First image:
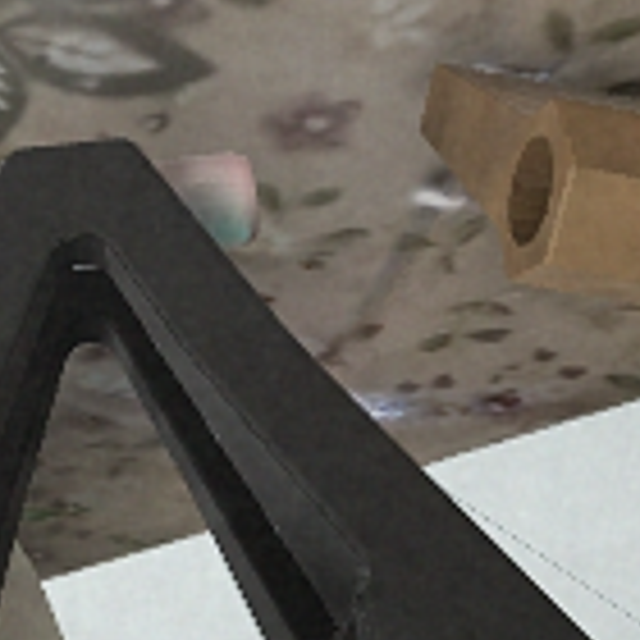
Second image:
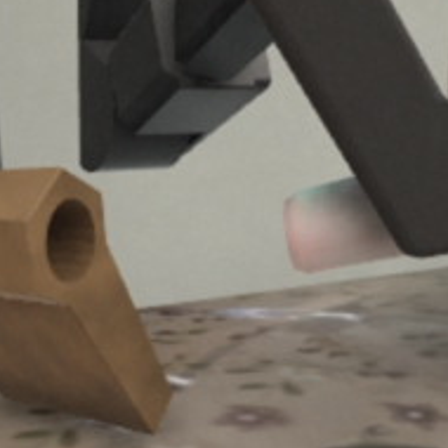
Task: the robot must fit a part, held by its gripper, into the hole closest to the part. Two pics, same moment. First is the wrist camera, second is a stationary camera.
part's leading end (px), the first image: (250, 197)
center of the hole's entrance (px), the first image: (530, 190)
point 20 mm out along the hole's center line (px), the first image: (351, 156)
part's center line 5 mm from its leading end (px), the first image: (206, 203)
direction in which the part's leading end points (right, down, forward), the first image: [0.99, -0.12, 0.08]
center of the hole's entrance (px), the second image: (71, 242)
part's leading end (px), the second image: (291, 236)
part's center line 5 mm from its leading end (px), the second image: (332, 226)
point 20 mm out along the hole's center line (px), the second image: (196, 247)
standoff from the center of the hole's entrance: 28.9 mm
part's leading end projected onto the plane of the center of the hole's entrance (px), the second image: (107, 230)
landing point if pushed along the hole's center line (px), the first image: (498, 243)
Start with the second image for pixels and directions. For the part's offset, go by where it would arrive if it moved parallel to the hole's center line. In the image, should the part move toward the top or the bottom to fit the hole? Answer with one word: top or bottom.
bottom
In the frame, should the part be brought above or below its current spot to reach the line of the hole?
Below
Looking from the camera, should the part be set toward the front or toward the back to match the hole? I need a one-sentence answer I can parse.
It should be set toward the front.
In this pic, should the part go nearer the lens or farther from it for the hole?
Nearer
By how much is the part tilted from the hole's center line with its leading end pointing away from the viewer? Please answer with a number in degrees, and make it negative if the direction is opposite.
-8
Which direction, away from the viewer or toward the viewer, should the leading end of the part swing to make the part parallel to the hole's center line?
away
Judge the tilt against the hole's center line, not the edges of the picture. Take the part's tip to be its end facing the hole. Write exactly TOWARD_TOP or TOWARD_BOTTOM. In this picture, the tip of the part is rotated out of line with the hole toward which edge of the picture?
TOWARD_BOTTOM
